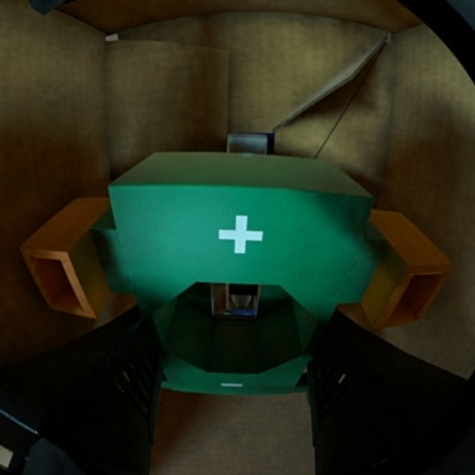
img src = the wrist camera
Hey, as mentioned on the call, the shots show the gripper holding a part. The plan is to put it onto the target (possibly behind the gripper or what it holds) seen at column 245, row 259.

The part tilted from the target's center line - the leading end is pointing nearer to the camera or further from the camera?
Nearer
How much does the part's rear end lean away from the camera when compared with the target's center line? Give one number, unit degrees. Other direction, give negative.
4.5
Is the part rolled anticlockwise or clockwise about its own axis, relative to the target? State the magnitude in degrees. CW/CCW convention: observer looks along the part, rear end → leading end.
0.8° clockwise
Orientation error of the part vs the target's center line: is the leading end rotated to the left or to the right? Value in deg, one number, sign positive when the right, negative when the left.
0.6
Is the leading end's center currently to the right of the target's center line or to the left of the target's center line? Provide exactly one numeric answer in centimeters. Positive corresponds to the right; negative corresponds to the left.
-0.39
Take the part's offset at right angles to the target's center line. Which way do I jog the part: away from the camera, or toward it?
toward
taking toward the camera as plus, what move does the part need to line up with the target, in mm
+3.1 mm
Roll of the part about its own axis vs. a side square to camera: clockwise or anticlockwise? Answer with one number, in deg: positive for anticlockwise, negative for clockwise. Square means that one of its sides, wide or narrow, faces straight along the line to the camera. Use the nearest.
-1.1
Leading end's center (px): (236, 275)
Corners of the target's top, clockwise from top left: (227, 214), (266, 215), (258, 296), (227, 295)
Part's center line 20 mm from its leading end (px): (235, 312)
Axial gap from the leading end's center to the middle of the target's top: 0.74 cm
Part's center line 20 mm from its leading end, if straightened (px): (235, 309)
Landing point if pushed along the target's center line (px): (236, 265)
